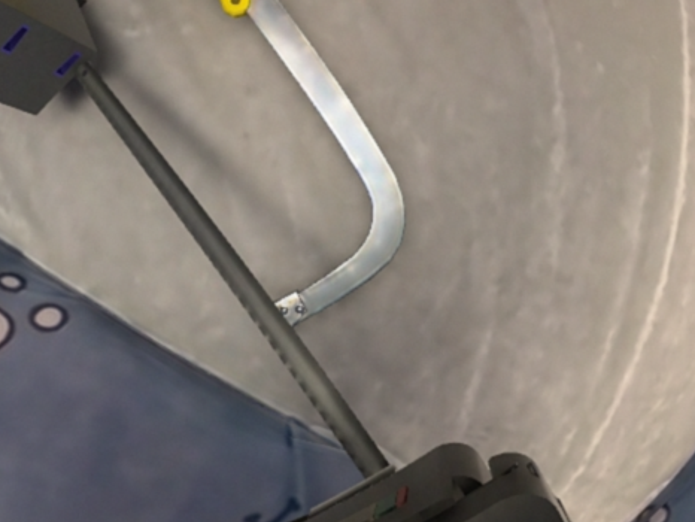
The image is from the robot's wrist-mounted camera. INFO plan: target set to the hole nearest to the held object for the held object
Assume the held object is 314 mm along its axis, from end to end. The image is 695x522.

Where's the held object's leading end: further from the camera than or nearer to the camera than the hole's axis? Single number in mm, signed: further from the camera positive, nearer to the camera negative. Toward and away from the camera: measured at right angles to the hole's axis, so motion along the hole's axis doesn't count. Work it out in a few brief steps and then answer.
Leading end at (79, 66), hole at (68, 64)
Gap along the axis ≈ 0.6 mm
Pushed straight in, it lands at (79, 65)
Its miss has a component of 4.7 px further from the camera
Scale that way ≈ 1.37 px/mm
Offset = 4.7 / 1.37 = 3.4 mm
Answer: 3.4

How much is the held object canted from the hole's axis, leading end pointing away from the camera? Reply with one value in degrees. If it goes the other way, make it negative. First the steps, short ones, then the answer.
Leading end at (79, 66)
50 mm back along its center line: (123, 123)
If it were straight, that would be at (104, 136)
The difference has a component of 3.5 px nearer to the camera
At about 1.33 px/mm, that's 3.5 / 1.33 = 2.6 mm
Its tail end leans asin(2.6 / 50) = 3° that way, so its leading end points further from the camera
Answer: 3
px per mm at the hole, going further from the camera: 1.4
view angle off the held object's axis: 41°
